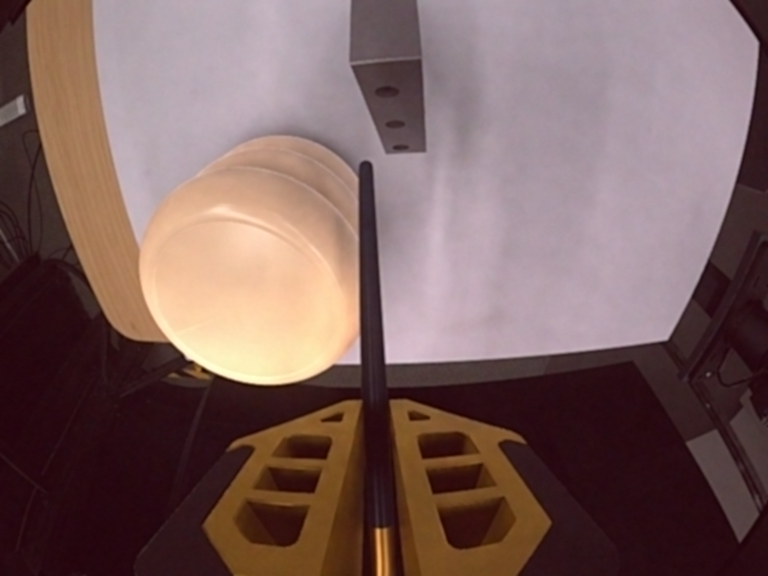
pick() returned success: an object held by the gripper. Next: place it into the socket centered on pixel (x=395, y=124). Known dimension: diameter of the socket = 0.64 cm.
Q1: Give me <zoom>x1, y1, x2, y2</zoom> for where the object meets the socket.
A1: <zoom>270, 70, 440, 240</zoom>
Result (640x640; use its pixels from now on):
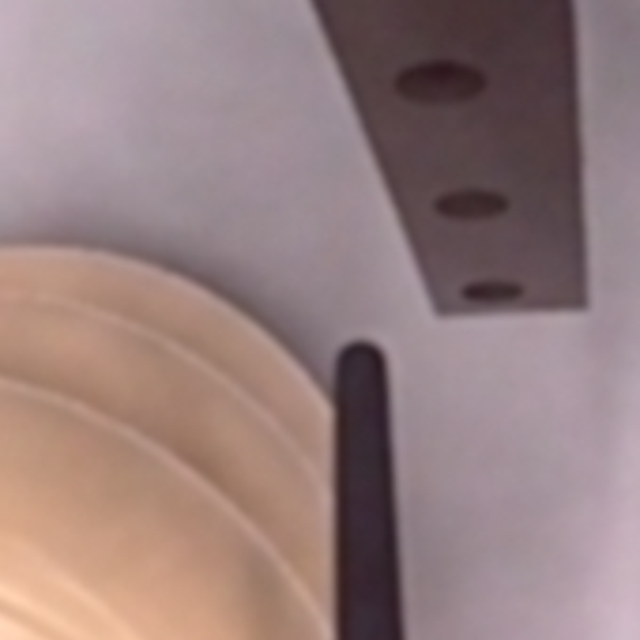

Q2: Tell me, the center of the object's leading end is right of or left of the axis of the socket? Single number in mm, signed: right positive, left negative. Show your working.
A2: Leading end at [360, 343], socket at [471, 205]
Gap along the axis ≈ 13.4 mm
Pushed straight in, it lands at [358, 194]
Its miss has a component of 112.3 px left
Scale that way ≈ 12.03 px/mm
Offset = 112.3 / 12.03 = 9.3 mm
Answer: -9.3

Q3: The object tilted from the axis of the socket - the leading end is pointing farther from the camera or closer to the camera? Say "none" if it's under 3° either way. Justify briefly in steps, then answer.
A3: Leading end at [360, 343]
10 mm back along its center line: [363, 457]
If it were straight, that would be at [362, 462]
The difference has a component of 4.4 px closer to the camera
At about 3.06 px/mm, that's 4.4 / 3.06 = 1.4 mm
Its tail end leans asin(1.4 / 10) = 8° that way, so its leading end points farther from the camera
Answer: farther

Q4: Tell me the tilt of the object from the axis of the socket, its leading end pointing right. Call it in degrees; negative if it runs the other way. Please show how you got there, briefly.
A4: Leading end at [360, 343]
10 mm back along its center line: [363, 457]
If it were straight, that would be at [362, 462]
The difference has a component of 2.7 px right
At about 12.82 px/mm, that's 2.7 / 12.82 = 0.2 mm
Its tail end leans asin(0.2 / 10) = 1° that way, so its leading end points left
Answer: -1

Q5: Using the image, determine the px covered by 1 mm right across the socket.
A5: 11.9

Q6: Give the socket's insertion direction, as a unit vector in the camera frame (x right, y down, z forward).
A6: [-0.02, -1.00, -0.04]
